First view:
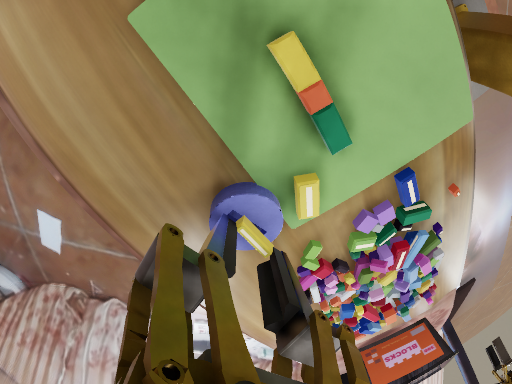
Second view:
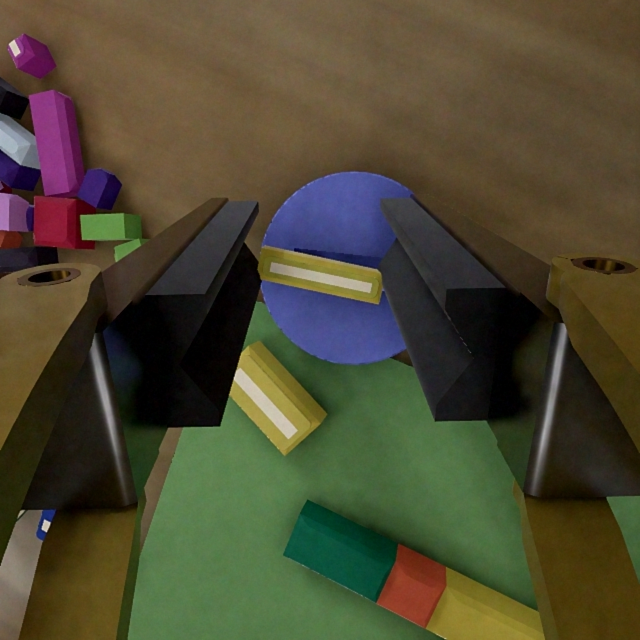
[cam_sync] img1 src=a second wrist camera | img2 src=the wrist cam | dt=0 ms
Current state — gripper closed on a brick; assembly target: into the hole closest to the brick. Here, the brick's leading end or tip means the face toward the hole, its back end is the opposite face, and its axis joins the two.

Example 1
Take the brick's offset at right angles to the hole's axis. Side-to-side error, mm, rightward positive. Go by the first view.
5.6 mm
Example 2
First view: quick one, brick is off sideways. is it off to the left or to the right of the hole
to the right
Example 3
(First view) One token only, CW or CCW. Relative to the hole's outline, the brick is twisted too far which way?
CW
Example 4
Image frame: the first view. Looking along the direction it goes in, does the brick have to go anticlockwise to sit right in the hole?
Yes
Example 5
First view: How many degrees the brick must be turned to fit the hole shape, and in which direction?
6° counterclockwise
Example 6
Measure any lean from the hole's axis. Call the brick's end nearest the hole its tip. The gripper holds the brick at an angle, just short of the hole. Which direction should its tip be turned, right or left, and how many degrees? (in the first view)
Left, 8 degrees
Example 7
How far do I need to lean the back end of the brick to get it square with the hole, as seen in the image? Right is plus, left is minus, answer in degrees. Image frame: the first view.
8°
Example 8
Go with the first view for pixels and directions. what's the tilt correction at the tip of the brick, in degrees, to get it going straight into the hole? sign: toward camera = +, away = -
+13°
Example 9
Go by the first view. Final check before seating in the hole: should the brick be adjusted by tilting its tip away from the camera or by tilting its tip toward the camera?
It should be adjusted by tilting its tip 13° toward the camera.
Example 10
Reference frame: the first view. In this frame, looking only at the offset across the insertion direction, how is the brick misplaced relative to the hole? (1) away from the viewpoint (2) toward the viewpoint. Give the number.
1
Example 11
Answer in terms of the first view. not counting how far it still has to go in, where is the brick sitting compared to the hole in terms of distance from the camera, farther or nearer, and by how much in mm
farther, 4.2 mm
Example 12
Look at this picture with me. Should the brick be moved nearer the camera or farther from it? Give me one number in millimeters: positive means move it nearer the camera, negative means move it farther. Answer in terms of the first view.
+4.2 mm
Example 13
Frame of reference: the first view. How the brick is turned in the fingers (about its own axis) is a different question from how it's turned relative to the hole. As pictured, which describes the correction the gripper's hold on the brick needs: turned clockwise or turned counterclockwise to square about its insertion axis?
It needs to be turned counterclockwise.
